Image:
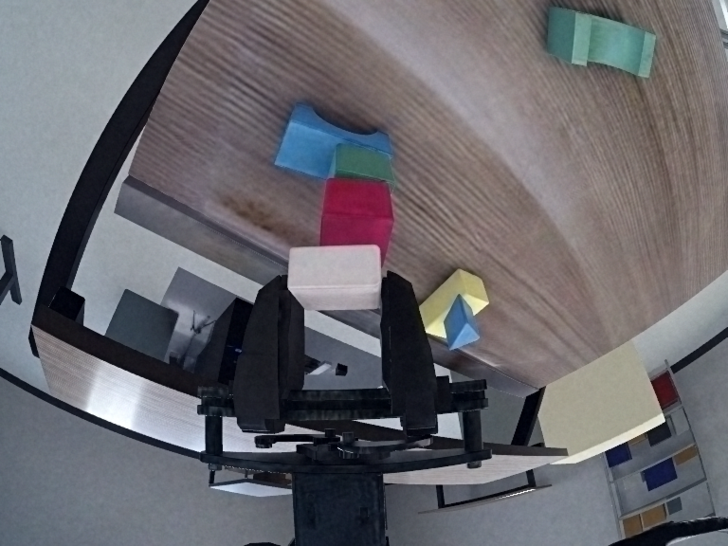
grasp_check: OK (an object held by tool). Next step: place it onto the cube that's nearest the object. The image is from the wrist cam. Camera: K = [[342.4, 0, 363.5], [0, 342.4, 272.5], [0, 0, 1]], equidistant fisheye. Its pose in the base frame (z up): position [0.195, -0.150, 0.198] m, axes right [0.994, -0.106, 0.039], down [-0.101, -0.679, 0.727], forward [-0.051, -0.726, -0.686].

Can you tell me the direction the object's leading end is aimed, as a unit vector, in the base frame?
[0.06, 0.39, -0.92]
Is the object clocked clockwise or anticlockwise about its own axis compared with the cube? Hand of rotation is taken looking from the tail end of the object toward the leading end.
anticlockwise
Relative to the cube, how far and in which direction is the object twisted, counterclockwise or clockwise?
It's twisted 10.2° counterclockwise.
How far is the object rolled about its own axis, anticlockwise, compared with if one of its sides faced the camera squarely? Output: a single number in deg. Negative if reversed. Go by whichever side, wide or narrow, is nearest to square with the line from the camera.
6.3
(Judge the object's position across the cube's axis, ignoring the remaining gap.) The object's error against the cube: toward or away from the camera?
Toward
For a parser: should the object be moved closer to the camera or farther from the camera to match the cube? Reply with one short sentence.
It should be moved farther from the camera.
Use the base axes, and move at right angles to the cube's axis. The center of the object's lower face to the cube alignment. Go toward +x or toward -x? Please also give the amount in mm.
5.3 mm +x
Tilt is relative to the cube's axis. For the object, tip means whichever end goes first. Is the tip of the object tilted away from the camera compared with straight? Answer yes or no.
no
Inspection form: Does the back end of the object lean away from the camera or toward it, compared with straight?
The back end leans 23.3° away from the camera.
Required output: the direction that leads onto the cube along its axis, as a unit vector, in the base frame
[0.00, 0.00, -1.00]
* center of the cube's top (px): x=354, y=245
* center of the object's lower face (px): x=338, y=261
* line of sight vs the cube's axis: 42.0 deg
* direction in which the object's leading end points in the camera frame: [-0.02, -0.94, 0.34]
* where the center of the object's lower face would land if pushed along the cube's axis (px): x=338, y=230
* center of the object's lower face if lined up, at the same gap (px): x=355, y=276
